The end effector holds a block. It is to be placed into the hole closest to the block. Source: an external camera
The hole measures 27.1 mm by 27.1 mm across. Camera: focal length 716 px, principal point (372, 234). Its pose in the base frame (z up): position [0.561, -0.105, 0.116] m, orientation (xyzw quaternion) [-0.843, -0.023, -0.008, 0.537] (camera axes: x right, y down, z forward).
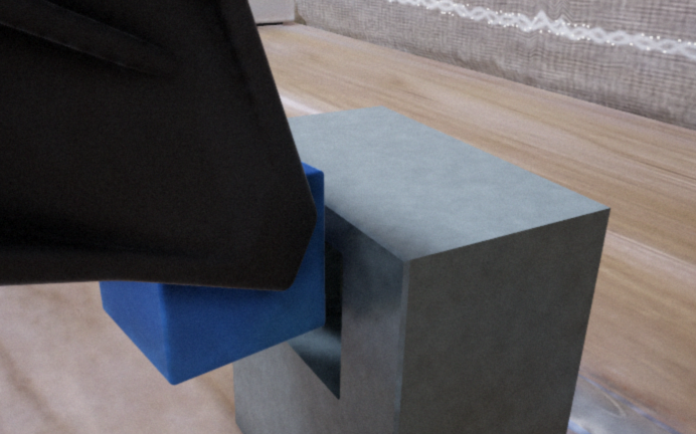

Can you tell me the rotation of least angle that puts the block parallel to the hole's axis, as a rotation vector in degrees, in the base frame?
[0, 0, -7]
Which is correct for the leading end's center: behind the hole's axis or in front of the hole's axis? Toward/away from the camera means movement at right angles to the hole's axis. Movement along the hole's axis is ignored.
In front
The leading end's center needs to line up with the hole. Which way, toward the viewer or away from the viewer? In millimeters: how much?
Away, 7.3 mm
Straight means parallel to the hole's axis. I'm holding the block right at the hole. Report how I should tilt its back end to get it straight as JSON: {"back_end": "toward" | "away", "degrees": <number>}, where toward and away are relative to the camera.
{"back_end": "away", "degrees": 6}
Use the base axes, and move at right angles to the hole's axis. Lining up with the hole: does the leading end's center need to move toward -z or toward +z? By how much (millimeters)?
-z, 14.1 mm
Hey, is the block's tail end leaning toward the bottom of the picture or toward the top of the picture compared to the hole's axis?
Down
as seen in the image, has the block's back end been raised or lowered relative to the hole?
it's been lowered.
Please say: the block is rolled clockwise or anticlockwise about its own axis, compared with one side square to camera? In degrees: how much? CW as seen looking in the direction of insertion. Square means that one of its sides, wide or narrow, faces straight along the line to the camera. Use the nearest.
Clockwise, 28 degrees
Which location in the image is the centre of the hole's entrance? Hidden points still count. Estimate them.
(302, 293)
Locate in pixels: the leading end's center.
(279, 224)
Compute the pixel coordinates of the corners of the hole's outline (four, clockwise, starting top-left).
(267, 194), (343, 255), (339, 401), (270, 323)
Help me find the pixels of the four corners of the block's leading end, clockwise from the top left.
(235, 127), (326, 170), (327, 326), (243, 265)
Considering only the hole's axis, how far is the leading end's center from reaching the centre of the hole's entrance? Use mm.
4.1 mm
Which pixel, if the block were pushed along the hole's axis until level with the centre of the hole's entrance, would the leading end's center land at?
(302, 219)
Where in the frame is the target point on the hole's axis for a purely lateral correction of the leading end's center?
(280, 299)
